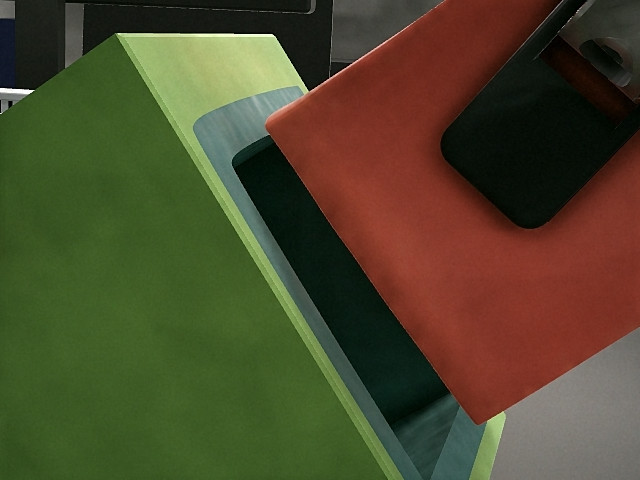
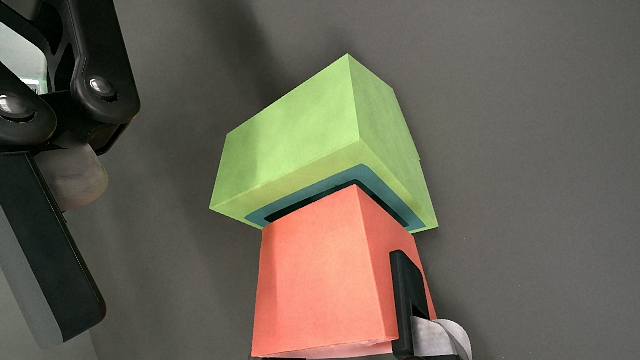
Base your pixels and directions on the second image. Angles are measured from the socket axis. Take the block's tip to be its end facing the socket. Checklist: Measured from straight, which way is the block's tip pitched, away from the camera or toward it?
The tip is pitched 4.7° away from the camera.
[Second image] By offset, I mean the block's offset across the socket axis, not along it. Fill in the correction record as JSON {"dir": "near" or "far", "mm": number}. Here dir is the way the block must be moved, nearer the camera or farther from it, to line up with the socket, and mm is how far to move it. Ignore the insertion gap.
{"dir": "far", "mm": 4.0}
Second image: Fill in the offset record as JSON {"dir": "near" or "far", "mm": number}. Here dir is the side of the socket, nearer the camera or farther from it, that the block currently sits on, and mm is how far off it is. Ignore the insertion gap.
{"dir": "near", "mm": 4.0}
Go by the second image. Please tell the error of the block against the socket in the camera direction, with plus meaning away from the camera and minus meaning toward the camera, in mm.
-4.0 mm
